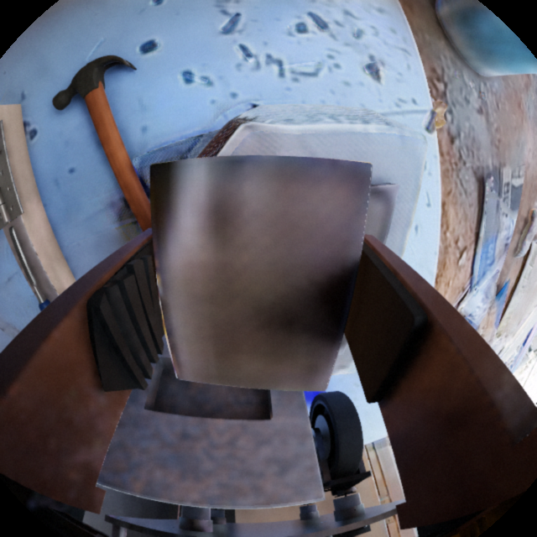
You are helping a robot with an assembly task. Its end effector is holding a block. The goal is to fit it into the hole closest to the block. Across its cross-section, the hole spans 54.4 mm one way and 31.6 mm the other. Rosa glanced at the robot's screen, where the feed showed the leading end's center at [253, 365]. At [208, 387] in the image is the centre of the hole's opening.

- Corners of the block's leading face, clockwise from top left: [196, 339], [314, 344], [327, 392], [177, 385]
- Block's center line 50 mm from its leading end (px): [257, 222]
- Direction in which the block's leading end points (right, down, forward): [-0.05, 0.94, 0.33]
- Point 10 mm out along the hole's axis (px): [205, 375]
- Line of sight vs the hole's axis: 31 deg
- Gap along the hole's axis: 22.9 mm
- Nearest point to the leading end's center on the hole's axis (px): [200, 356]
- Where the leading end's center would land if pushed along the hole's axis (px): [252, 395]
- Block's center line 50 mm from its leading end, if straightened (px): [259, 232]
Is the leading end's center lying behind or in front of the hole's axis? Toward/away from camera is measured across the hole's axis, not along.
In front
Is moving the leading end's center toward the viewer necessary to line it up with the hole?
No
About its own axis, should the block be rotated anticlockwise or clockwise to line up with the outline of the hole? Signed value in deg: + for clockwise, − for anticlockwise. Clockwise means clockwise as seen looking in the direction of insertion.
-5
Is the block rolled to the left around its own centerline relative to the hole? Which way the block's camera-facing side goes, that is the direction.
Yes
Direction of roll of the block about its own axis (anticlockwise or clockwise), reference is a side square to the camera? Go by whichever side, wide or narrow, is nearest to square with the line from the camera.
Clockwise
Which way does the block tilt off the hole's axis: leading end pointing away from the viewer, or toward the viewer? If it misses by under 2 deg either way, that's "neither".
Toward
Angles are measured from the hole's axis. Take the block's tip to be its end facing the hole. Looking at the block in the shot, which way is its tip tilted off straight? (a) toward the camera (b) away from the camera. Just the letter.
a
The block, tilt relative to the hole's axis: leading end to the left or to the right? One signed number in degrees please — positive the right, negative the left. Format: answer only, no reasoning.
-1
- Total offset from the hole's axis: 19.7 mm
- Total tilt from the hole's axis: 11 deg
